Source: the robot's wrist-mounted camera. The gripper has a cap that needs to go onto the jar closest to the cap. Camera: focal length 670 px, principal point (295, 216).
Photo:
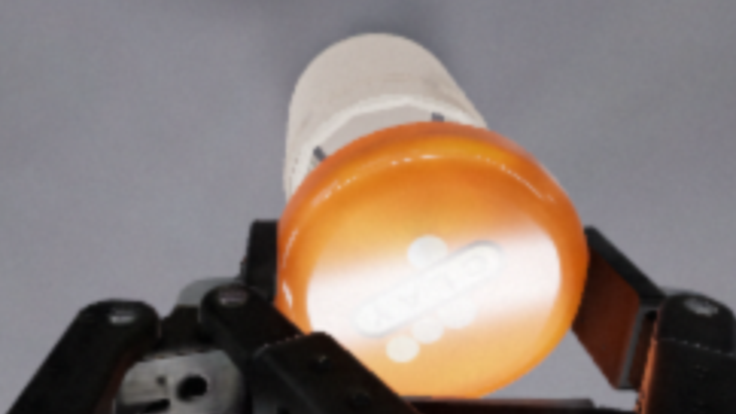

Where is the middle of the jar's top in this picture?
(396, 200)
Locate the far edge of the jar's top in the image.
(421, 285)
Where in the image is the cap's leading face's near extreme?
(381, 127)
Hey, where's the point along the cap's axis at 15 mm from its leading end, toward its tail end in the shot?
(431, 295)
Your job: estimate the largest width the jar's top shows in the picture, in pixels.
211 px
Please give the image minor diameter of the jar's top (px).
187 px
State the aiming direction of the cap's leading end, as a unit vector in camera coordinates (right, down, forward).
[0.00, -0.45, 0.89]
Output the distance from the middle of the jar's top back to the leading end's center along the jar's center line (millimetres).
47 mm
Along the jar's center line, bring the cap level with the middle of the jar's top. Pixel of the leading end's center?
(397, 185)
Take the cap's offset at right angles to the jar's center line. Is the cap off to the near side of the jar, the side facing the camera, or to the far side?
near
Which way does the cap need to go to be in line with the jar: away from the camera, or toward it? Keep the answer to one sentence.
It needs to go away from the camera.
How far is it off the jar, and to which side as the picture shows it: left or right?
2 mm to the right
